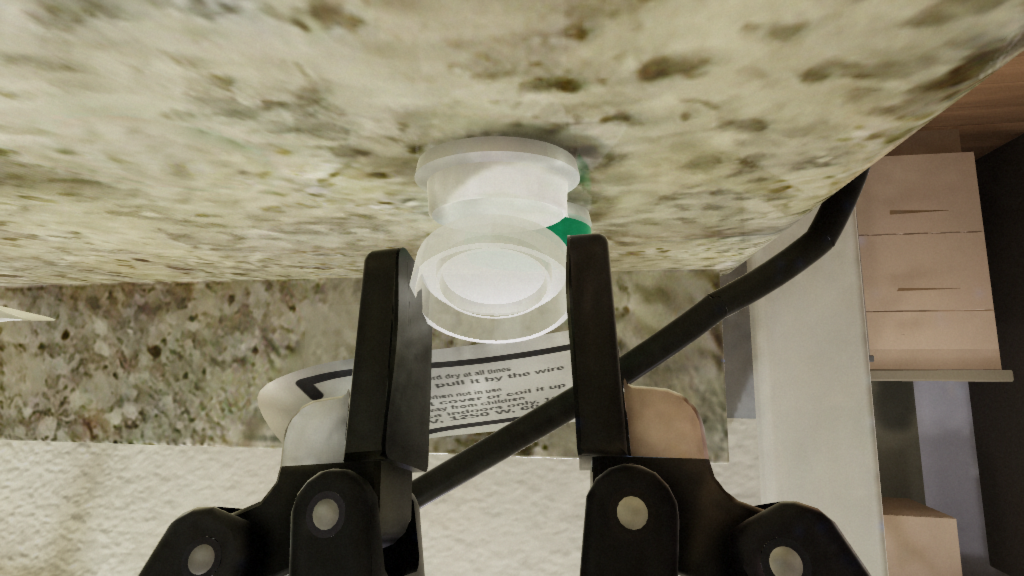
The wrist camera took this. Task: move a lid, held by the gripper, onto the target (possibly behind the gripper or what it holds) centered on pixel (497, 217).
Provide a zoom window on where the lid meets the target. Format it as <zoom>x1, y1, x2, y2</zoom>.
<zoom>370, 130, 630, 390</zoom>
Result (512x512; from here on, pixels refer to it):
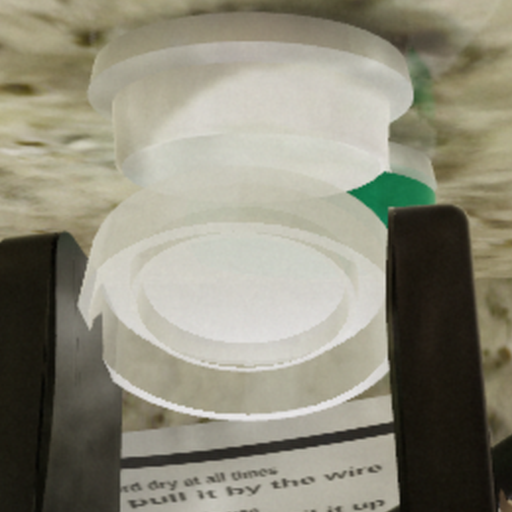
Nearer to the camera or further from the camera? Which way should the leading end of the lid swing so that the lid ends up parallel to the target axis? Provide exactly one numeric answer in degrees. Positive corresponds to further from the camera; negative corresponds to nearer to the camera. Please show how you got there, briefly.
If it were straight, the lid would be seen about 80° from end-on
It's seen about 52° from end-on
Its back end leans 80 - 52 = 28° nearer to the camera, so its leading end points further from the camera
So: -28
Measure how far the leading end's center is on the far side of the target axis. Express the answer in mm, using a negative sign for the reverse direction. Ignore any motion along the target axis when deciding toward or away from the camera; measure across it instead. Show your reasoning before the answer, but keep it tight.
Leading end at [244, 275], target at [251, 172]
Gap along the axis ≈ 10.0 mm
Pushed straight on, it lands at [245, 178]
Its miss has a component of 6.3 px further from the camera
Scale that way ≈ 2.74 px/mm
Offset = 6.3 / 2.74 = 2.3 mm
So: 2.3
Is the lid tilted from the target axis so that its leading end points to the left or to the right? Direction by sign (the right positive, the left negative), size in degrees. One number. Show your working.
Leading end at [244, 275]
10 mm back along its center line: [241, 358]
If it were straight, that would be at [243, 374]
The difference has a component of 1.8 px to the left
At about 10.35 px/mm, that's 1.8 / 10.35 = 0.2 mm
Its back end leans asin(0.2 / 10) = 1° that way, so its leading end points to the right
So: 1
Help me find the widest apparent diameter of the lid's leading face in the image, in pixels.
310
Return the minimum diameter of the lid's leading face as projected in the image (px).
196
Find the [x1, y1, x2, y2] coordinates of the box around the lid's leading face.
[88, 165, 399, 361]
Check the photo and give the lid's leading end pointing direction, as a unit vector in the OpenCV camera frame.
[0.01, -0.81, 0.59]
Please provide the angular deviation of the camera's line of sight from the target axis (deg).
74
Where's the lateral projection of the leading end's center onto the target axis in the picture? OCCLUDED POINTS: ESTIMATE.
[250, 270]
